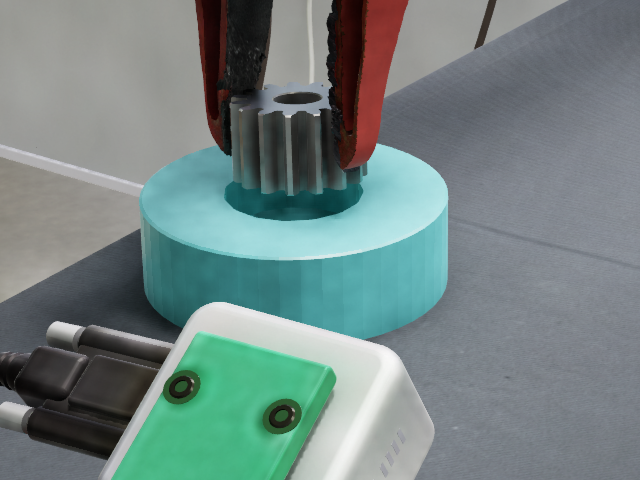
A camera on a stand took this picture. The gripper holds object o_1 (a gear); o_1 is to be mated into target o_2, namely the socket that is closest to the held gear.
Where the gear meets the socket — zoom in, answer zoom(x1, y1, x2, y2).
zoom(140, 0, 440, 300)
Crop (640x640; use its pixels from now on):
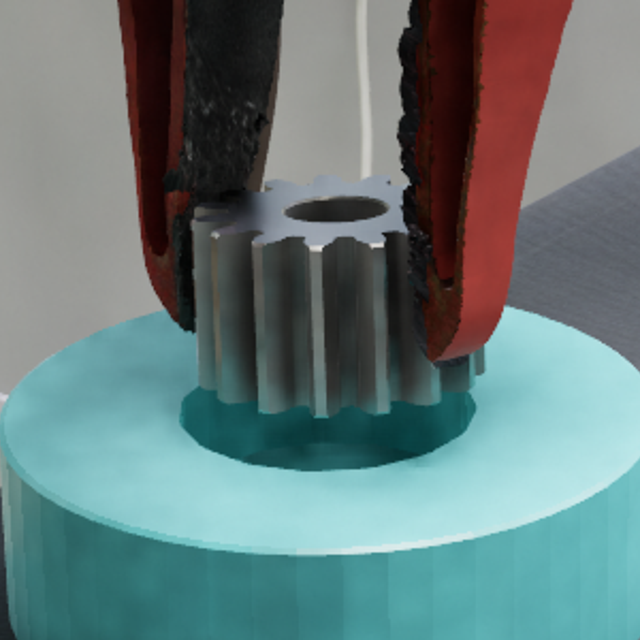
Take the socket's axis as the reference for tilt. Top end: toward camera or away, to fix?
toward
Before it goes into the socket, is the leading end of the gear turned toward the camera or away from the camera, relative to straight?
toward
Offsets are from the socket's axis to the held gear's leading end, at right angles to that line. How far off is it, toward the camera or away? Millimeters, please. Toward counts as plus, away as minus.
+2 mm
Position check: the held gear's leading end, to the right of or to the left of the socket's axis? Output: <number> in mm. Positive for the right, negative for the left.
2
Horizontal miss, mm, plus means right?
2 mm
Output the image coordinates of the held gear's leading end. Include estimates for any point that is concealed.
(341, 375)
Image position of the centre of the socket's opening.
(327, 409)
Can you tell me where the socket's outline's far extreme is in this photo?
(326, 351)
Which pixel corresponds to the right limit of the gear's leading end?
(485, 370)
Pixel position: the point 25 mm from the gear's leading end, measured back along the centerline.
(335, 211)
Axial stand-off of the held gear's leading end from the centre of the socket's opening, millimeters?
6 mm
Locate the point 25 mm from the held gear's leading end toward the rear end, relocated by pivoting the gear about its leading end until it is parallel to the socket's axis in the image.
(337, 217)
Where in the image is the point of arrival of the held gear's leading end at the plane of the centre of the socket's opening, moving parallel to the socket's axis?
(342, 415)
